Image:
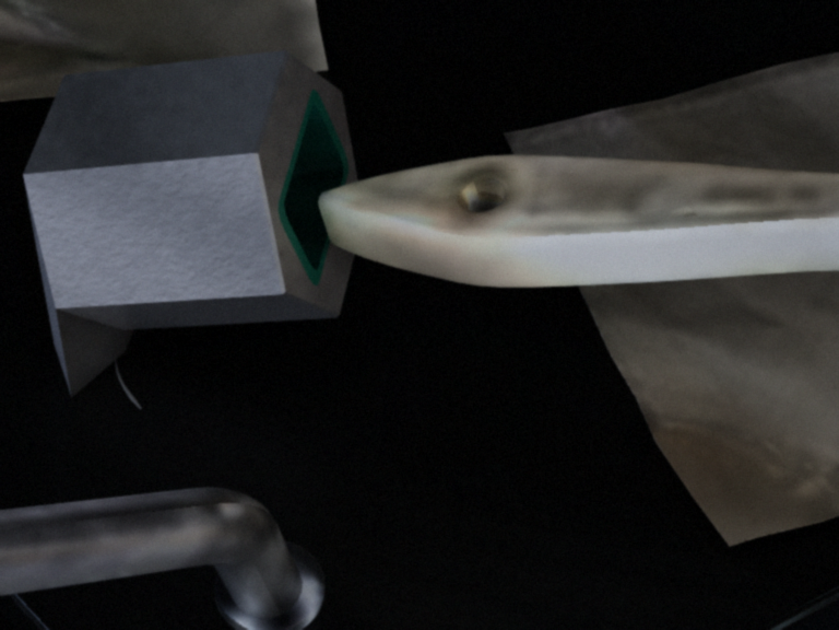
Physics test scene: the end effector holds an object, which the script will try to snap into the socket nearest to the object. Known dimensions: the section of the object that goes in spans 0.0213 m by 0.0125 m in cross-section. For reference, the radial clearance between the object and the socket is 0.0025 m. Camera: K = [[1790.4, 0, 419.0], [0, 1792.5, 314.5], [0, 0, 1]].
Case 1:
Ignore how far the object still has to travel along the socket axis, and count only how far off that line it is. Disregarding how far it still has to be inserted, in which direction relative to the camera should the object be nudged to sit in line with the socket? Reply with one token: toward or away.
away
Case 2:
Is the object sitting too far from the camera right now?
No
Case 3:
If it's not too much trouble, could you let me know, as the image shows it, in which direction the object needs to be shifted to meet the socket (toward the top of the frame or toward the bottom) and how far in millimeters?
Toward the top of the frame, 5.8 mm
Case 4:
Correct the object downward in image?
No
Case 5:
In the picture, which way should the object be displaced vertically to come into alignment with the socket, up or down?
Up
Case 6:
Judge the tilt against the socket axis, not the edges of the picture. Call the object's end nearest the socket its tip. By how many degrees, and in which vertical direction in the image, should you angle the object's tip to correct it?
4.2° down
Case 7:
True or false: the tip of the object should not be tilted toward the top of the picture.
True
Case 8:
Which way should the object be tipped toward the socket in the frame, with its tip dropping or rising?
dropping
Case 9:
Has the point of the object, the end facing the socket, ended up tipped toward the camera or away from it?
Toward the camera
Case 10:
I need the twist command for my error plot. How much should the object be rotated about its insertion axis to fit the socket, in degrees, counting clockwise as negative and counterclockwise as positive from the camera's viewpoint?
3.1°
